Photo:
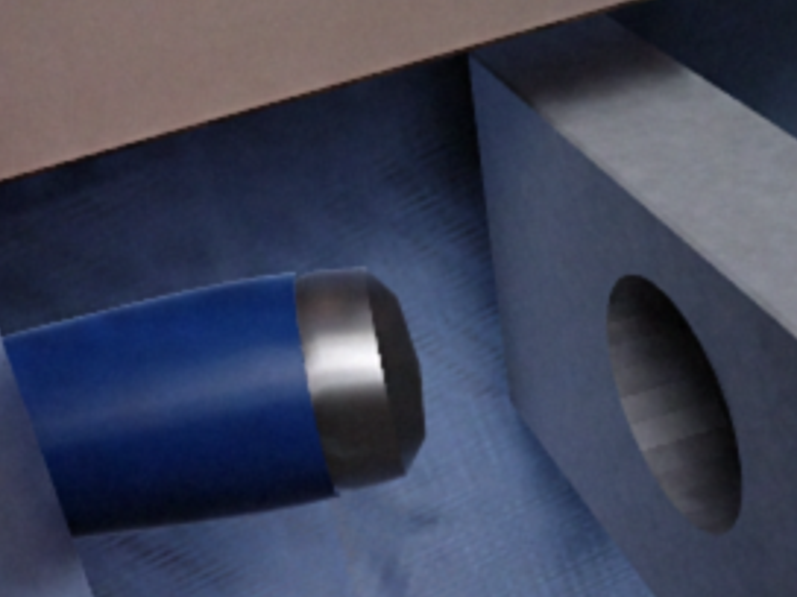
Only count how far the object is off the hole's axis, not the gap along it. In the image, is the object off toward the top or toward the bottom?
Top
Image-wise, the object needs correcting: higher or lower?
Lower
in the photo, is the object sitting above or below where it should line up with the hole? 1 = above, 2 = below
1
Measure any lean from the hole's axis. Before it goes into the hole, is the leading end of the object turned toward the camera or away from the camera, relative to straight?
toward
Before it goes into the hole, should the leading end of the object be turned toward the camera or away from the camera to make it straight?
away
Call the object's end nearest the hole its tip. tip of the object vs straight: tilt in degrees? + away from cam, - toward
-13°
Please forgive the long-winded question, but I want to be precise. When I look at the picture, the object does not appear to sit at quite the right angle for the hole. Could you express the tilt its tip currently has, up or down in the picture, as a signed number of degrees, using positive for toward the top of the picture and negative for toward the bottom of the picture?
-6°
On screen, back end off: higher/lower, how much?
Higher, 6°
